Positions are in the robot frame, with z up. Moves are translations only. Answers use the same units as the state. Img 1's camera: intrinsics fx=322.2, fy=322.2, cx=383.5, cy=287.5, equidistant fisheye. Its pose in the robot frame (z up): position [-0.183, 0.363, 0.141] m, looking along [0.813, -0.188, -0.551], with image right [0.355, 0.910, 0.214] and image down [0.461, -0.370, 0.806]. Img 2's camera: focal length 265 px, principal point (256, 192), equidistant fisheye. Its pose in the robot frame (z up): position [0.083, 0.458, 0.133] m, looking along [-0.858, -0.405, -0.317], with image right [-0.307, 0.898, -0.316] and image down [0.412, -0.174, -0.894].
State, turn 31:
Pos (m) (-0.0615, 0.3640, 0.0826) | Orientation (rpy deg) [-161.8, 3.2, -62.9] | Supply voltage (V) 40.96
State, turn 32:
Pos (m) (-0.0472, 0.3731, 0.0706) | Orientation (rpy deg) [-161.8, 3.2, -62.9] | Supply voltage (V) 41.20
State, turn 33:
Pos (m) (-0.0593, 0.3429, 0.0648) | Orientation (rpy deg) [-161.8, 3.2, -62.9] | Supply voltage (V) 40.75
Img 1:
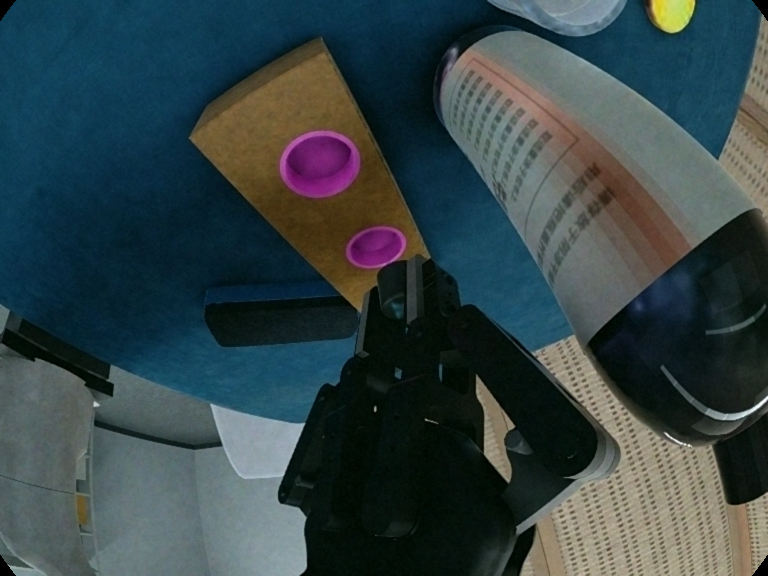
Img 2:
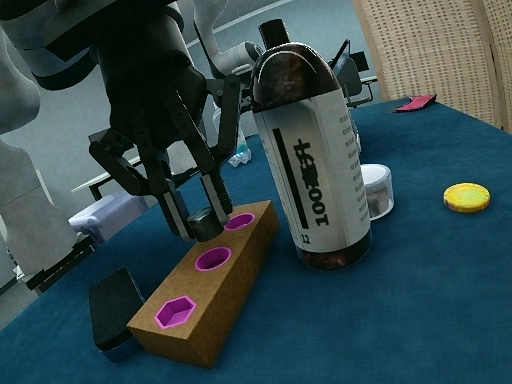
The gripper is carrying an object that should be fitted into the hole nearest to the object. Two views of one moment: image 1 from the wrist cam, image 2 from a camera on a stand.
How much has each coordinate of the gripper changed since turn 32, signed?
(-0.0121, -0.0302, -0.0058)

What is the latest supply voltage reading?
40.75 V
